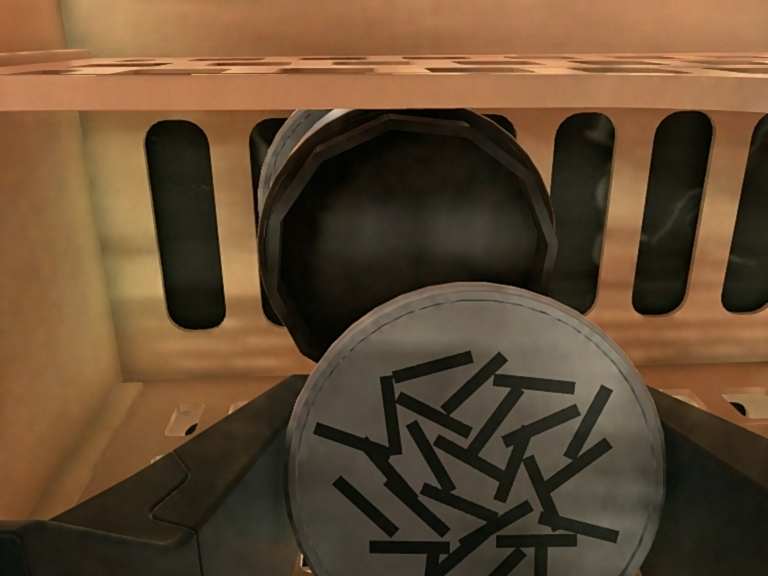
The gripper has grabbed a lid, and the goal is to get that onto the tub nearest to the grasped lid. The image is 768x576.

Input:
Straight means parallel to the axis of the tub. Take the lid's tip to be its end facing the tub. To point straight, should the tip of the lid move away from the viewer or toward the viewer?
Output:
toward

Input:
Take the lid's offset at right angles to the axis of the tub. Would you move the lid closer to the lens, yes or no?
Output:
Yes
